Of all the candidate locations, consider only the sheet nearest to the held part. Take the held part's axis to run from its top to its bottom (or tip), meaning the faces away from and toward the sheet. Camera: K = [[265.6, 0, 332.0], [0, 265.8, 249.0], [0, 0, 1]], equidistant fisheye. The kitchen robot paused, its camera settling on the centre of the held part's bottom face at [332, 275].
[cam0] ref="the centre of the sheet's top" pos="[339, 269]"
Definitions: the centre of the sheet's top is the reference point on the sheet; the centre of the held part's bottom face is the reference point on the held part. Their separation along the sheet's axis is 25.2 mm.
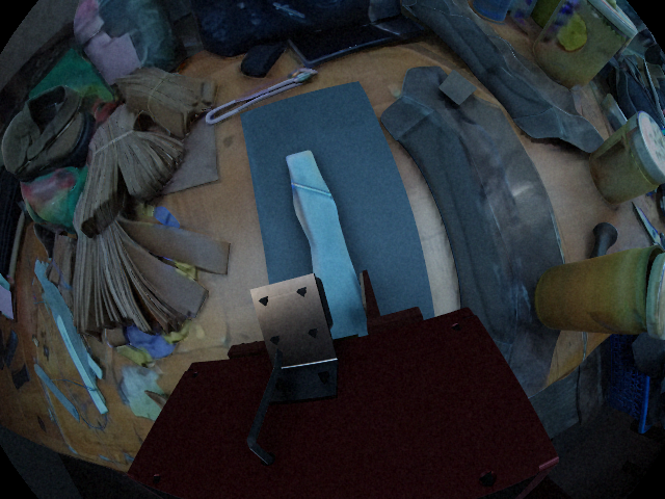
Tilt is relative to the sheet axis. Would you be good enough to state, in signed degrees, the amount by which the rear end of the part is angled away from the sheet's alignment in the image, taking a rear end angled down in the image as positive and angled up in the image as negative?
-8°
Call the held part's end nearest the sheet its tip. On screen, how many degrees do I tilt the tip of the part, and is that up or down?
8°, up
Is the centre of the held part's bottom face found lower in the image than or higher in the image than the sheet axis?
Lower
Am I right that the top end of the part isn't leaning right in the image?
Yes
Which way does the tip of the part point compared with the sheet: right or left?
Right
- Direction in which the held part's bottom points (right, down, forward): [0.25, 0.29, 0.92]
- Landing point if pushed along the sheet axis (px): [334, 277]
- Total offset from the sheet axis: 8 mm
